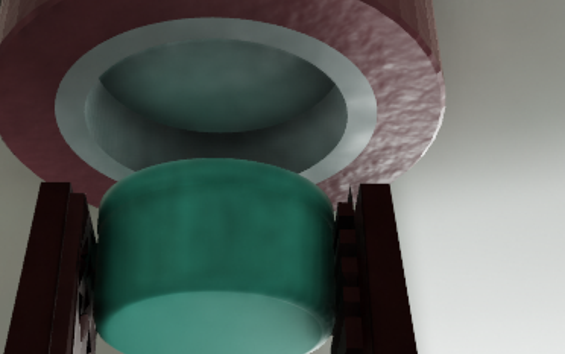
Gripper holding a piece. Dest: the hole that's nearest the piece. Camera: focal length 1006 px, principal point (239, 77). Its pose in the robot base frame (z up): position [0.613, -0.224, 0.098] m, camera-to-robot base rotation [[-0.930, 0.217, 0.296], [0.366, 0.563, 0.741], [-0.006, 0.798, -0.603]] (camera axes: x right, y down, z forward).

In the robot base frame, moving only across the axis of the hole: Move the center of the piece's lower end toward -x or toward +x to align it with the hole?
-x
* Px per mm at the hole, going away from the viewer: 4.1
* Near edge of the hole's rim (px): (218, 38)
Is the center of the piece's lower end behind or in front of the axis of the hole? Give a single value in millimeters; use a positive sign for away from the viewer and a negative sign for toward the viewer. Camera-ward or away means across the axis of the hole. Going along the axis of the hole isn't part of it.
11
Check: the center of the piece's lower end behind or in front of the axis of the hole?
Behind
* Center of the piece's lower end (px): (216, 217)
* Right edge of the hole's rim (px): (346, 124)
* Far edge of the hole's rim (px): (214, 188)
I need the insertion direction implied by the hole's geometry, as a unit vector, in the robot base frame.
[0.00, 0.00, -1.00]
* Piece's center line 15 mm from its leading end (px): (214, 318)
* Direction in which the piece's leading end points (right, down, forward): [0.00, -0.82, 0.57]
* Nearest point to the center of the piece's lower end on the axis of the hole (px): (214, 176)
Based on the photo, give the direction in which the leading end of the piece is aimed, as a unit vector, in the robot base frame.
[-0.01, -0.03, -1.00]
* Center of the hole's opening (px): (216, 121)
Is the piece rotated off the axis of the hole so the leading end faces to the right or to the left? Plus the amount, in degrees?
0°
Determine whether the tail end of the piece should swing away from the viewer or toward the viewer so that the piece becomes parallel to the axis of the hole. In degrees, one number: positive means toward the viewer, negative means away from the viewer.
2
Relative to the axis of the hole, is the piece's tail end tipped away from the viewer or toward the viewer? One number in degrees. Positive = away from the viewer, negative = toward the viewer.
2
